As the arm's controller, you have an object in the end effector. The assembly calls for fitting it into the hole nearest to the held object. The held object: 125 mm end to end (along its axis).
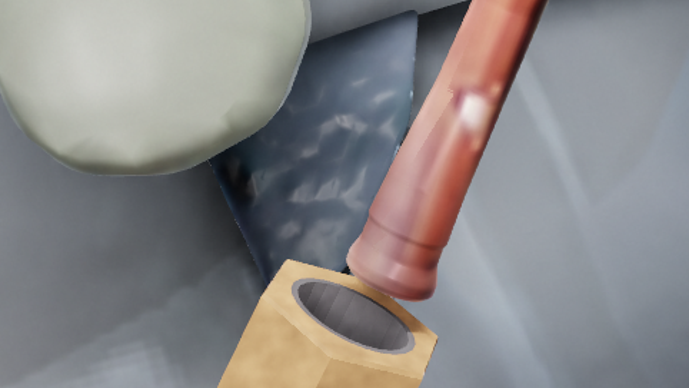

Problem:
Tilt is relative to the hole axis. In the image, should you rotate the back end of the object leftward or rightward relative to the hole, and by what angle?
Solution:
Rightward, 4°
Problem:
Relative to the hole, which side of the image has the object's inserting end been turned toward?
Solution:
Right
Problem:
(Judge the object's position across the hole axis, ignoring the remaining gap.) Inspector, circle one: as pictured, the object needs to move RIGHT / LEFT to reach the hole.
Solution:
Left
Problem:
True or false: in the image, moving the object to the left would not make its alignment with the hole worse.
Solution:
True
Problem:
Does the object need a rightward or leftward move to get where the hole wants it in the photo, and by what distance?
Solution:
Leftward, 2 mm
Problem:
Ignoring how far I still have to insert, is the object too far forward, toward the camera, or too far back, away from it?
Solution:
It's too far back.
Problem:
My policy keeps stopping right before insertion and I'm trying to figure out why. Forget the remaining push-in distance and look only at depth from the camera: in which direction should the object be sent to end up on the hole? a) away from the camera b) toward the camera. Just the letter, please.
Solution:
b
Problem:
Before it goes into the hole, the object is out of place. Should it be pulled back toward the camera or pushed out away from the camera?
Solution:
Pulled back
